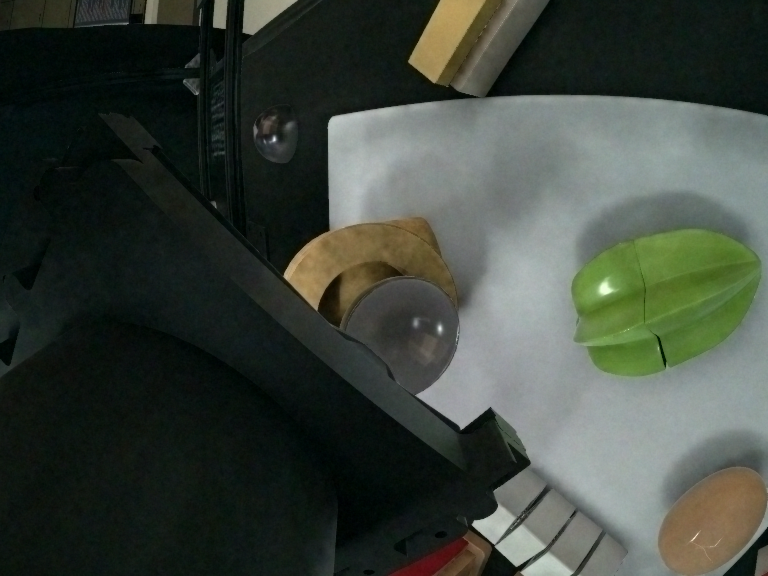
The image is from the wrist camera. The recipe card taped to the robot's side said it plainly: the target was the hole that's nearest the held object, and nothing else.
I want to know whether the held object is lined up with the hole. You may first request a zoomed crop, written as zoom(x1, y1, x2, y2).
zoom(260, 190, 460, 390)
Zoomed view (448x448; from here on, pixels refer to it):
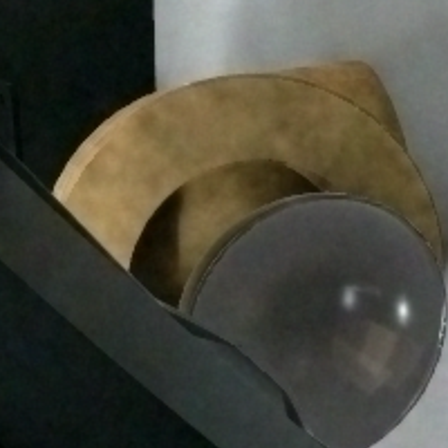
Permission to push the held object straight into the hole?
No. Tilt the held object's tail end 5.0° left and 5.1° up in the image, pivoting on its leading end. Move the held object 2.2 mm left and 2.0 mm up in the image. Then slide it straight in.
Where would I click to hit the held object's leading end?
[268, 297]
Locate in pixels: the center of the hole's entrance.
[257, 287]
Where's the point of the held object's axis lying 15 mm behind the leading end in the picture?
[298, 320]
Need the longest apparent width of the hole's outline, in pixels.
257 px
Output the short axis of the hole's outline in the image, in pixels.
242 px
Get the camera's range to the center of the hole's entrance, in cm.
16.9 cm
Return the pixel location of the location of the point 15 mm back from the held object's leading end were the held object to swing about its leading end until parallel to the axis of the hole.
[292, 313]
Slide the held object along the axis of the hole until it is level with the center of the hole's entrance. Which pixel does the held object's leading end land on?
[267, 296]
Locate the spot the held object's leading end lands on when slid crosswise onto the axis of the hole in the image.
[258, 288]
